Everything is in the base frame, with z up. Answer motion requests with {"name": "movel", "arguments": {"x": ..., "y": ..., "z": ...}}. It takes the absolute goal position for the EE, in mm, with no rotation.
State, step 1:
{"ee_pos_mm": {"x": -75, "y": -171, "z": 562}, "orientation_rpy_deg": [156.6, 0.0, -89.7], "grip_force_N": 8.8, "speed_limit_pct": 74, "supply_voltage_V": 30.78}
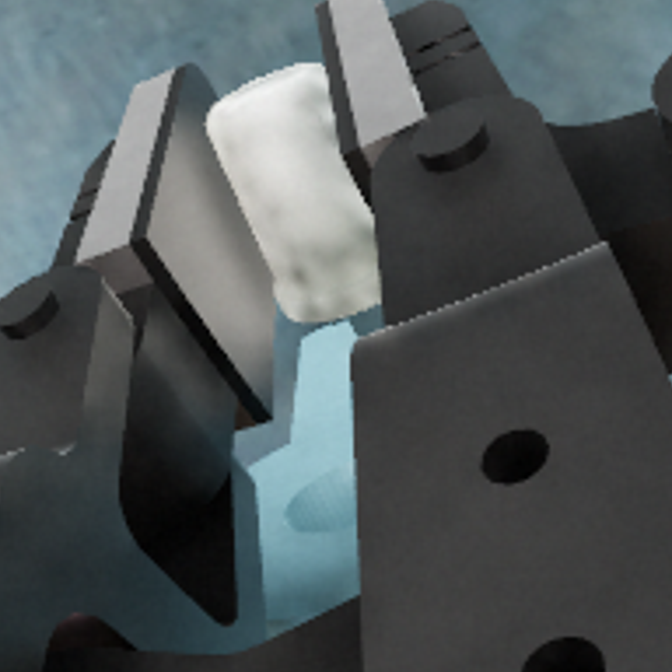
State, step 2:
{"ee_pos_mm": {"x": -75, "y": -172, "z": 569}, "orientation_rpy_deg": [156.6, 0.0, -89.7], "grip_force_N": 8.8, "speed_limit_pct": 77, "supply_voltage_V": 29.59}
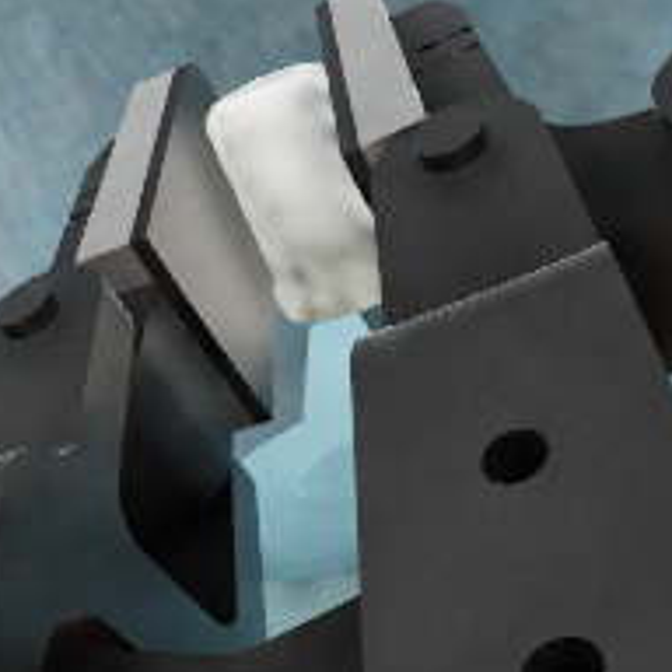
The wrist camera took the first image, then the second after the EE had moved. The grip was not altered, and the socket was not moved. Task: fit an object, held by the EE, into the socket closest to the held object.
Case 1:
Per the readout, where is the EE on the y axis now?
-172 mm
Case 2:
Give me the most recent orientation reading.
[156.6, 0.0, -89.7]
